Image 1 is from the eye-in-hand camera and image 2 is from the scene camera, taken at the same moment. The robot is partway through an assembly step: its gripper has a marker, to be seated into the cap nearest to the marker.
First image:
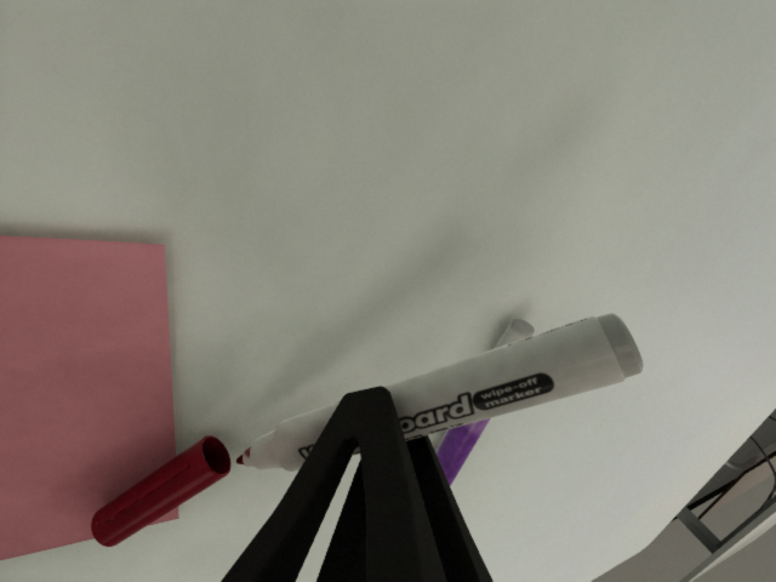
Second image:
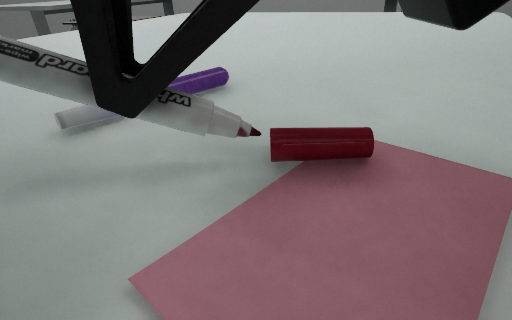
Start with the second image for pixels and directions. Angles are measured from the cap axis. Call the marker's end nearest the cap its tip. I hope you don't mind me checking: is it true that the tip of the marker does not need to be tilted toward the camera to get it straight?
No

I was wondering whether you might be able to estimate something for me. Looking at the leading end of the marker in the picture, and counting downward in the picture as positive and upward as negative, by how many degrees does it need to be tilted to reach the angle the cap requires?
-17°

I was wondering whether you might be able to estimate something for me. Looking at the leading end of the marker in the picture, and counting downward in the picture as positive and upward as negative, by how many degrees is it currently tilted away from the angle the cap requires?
+17°

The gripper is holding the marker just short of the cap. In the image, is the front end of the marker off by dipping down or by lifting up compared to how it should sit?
down

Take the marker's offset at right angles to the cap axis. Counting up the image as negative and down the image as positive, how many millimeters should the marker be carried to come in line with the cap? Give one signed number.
+5 mm

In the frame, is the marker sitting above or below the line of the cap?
Above

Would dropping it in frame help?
Yes

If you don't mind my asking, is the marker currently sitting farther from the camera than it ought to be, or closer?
farther
